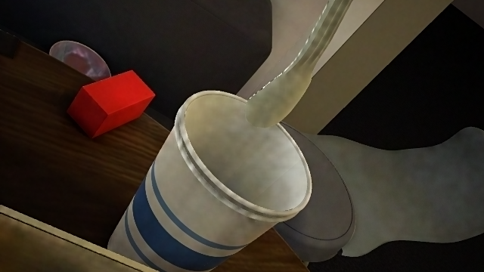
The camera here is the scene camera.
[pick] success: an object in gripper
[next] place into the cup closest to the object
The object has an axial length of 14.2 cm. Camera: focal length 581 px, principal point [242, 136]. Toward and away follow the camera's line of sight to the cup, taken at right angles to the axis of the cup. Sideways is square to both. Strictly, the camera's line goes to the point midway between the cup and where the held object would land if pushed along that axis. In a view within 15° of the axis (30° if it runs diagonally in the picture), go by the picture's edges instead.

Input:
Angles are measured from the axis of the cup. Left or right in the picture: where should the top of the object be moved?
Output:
Right
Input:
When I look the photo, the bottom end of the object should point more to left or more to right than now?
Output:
left
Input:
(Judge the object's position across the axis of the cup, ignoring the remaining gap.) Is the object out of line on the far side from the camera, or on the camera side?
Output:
On the camera side, 3.7 mm.
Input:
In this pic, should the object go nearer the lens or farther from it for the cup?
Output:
Farther
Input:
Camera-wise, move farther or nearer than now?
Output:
Farther
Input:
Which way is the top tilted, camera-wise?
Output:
Toward the camera.
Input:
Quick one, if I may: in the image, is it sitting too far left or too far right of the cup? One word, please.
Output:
left
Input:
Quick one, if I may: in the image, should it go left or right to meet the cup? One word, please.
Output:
right
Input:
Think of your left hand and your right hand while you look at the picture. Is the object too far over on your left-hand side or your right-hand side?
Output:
It's too far over on the left-hand side.
